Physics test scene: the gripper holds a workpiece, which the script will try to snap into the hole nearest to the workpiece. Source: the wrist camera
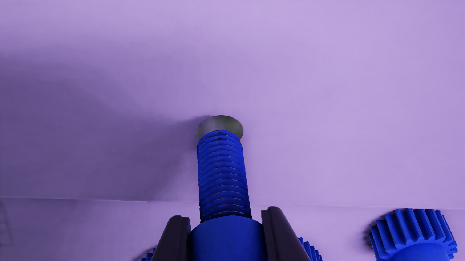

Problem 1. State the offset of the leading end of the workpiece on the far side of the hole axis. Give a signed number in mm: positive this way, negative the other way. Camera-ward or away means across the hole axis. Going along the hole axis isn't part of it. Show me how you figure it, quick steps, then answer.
Leading end at (219, 146), hole at (219, 133)
Gap along the axis ≈ 5.3 mm
Pushed straight in, it lands at (217, 126)
Its miss has a component of 7.0 px towards the camera
Scale that way ≈ 3.69 px/mm
Offset = 7.0 / 3.69 = 1.9 mm
Final answer: -1.9
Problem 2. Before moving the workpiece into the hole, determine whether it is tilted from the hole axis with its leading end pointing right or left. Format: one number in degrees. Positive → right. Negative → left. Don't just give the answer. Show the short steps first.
Leading end at (219, 146)
20 mm back along its center line: (228, 238)
If it were straight, that would be at (227, 239)
The difference has a component of 0.9 px right
At about 6.44 px/mm, that's 0.9 / 6.44 = 0.1 mm
Its tail end leans asin(0.1 / 20) = 0° that way
Final answer: 0
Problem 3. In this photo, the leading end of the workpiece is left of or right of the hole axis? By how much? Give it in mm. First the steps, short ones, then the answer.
Leading end at (219, 146), hole at (219, 133)
Gap along the axis ≈ 5.3 mm
Pushed straight in, it lands at (217, 126)
Its miss has a component of 1.3 px left
Scale that way ≈ 5.2 px/mm
Offset = 1.3 / 5.2 = 0.2 mm
Final answer: 0.2 mm left
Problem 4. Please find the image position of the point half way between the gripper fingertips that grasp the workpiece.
(232, 242)
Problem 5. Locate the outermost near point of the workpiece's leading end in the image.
(218, 129)
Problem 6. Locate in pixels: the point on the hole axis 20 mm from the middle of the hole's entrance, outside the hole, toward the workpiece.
(226, 218)
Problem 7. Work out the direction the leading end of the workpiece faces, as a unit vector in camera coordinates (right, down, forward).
[-0.08, -0.69, 0.72]
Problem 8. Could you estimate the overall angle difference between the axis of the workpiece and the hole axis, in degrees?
1
